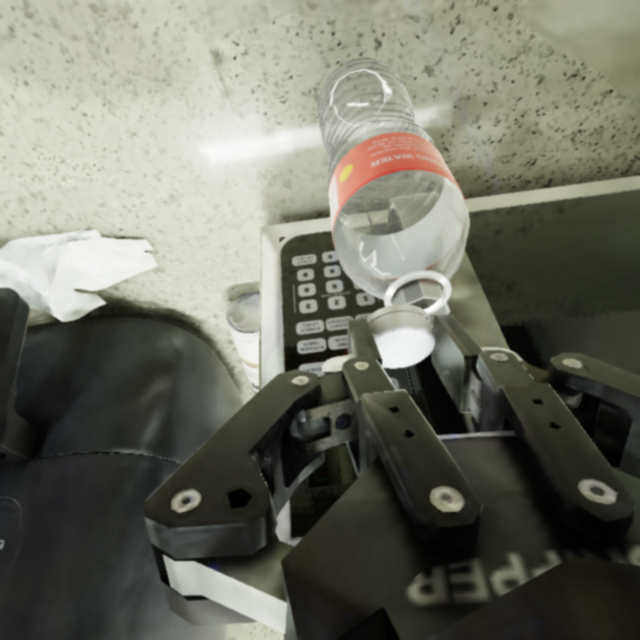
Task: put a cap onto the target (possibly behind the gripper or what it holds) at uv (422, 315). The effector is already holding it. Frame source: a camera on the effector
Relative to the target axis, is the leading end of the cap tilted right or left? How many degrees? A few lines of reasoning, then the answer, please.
Leading end at (395, 326)
10 mm back along its center line: (400, 346)
If it were straight, that would be at (400, 346)
The difference has a component of 0.4 px left
At about 2.61 px/mm, that's 0.4 / 2.61 = 0.2 mm
Its back end leans asin(0.2 / 10) = 1° that way, so its leading end points right
=> right, 1 degree

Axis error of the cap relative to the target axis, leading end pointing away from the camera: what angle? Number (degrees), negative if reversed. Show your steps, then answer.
If it were straight, the cap would be seen about 53° from end-on
It's seen about 53° from end-on
Its back end leans 53 - 53 = 0°
=> 0
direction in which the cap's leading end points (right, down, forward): [-0.06, -0.77, 0.64]
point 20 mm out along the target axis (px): (434, 354)
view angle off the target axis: 53 degrees
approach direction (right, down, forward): [-0.08, -0.77, 0.63]

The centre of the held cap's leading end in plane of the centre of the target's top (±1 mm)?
no
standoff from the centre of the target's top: 4.7 mm
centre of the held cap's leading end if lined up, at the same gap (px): (425, 323)
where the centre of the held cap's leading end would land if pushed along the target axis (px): (393, 317)
